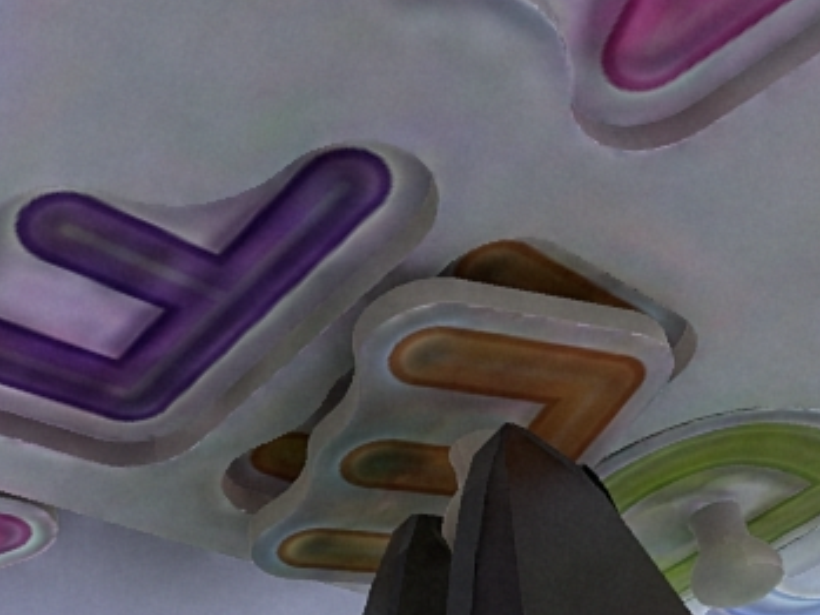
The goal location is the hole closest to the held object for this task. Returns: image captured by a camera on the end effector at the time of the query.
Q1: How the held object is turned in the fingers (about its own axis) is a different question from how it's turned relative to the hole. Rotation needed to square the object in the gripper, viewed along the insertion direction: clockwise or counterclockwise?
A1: Clockwise
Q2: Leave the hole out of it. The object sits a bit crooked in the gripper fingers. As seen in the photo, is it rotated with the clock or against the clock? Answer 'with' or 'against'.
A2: against
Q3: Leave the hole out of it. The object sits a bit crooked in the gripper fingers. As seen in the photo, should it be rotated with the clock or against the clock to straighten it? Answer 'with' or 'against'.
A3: with
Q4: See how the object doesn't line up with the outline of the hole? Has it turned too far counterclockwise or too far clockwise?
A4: counterclockwise
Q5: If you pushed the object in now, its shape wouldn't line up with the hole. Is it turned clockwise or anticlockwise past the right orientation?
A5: It's turned anticlockwise past it.
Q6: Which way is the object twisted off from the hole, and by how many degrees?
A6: Counterclockwise, 18°
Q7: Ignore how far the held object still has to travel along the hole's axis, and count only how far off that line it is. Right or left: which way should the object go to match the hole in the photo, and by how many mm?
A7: Right, 2 mm
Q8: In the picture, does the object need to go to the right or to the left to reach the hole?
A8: It needs to go to the right.
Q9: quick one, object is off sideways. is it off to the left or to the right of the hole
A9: to the left
